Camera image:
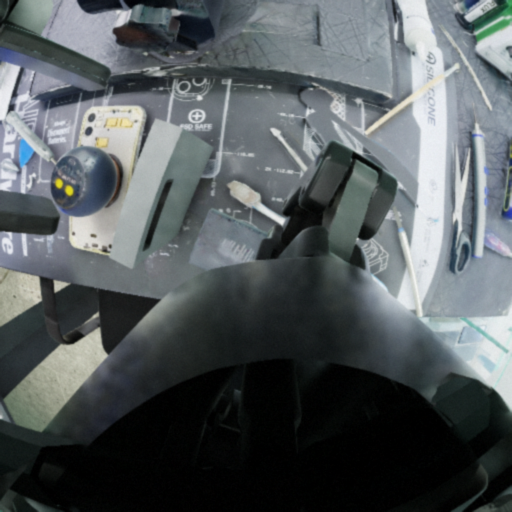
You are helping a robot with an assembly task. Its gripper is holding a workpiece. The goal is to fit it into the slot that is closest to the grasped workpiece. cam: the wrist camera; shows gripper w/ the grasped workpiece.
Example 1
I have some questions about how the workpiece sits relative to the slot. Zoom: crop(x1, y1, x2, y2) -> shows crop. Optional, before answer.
crop(110, 130, 280, 300)
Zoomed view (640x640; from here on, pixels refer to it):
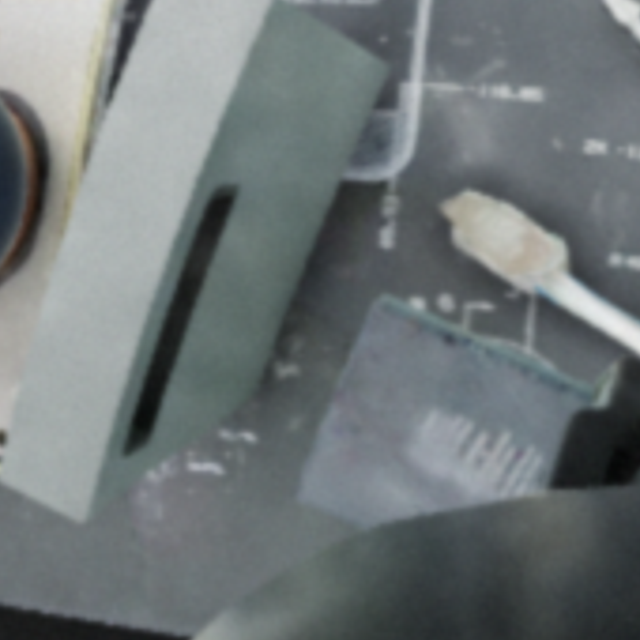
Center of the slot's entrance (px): x=176, y=323
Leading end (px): x=332, y=397
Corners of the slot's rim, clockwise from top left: x=209, y=197, x=235, y=195, x=150, y=433, x=122, y=452
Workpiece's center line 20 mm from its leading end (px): x=431, y=441
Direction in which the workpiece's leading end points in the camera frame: [-0.91, -0.41, -0.12]
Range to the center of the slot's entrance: 16.3 cm
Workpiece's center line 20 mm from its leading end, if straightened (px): x=431, y=442
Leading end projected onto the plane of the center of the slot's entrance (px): x=203, y=338
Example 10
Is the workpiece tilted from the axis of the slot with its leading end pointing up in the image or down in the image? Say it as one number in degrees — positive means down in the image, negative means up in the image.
0
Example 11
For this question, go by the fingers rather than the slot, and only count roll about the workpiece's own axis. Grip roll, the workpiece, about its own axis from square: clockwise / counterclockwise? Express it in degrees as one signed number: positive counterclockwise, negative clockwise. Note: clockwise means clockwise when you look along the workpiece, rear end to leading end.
5
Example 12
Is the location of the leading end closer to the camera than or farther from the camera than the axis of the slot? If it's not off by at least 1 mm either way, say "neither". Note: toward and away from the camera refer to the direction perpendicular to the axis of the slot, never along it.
Farther
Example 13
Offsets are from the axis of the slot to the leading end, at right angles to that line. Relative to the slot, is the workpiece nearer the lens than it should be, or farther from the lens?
Farther
